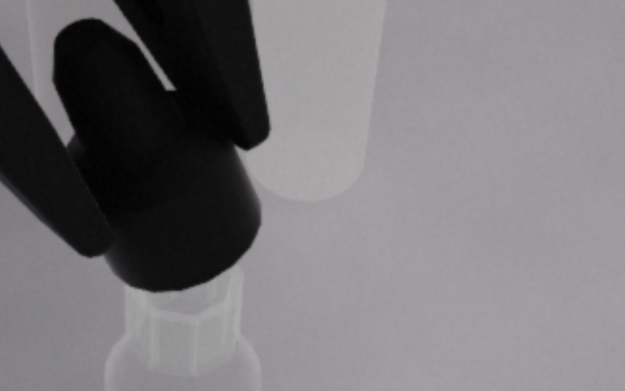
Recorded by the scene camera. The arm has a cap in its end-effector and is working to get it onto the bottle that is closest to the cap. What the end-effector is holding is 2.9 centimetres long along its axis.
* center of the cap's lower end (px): (184, 230)
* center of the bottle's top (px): (185, 278)
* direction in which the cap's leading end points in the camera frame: [0.15, 0.62, 0.77]
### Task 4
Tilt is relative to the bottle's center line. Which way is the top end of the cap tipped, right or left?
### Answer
It's tipped left.
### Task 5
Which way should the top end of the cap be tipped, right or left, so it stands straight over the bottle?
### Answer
It should be tipped right.
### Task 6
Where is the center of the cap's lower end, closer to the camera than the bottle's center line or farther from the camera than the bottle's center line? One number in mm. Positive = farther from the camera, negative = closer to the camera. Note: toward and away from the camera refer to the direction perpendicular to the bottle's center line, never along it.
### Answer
-2.3
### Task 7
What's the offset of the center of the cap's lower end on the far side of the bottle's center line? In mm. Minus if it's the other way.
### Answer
-2.3
